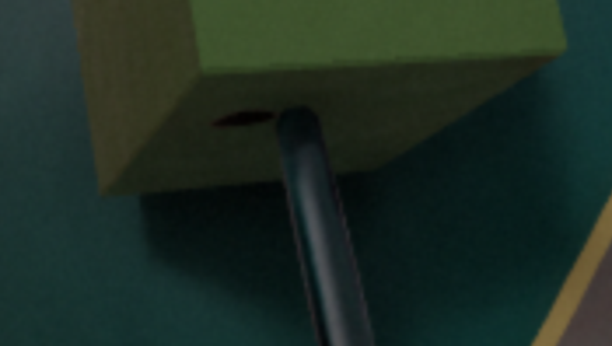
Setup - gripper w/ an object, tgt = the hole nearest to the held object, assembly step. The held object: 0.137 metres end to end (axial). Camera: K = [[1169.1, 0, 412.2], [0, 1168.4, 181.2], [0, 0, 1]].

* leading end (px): (295, 111)
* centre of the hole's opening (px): (243, 119)
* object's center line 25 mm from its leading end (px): (340, 314)
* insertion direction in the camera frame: [-0.19, -0.97, 0.16]
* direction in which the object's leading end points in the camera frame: [-0.23, -0.95, 0.23]
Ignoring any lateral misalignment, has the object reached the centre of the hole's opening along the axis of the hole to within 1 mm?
yes
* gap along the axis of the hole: 1 mm
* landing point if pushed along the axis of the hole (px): (294, 106)
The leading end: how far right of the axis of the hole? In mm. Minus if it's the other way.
6
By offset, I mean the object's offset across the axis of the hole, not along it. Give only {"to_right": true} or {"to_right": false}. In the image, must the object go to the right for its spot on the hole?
{"to_right": false}
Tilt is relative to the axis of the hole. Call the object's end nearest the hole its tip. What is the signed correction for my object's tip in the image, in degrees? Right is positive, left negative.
2.2°
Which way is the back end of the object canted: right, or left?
It's canted right.
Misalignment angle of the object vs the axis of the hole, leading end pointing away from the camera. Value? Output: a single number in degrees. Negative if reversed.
4.1
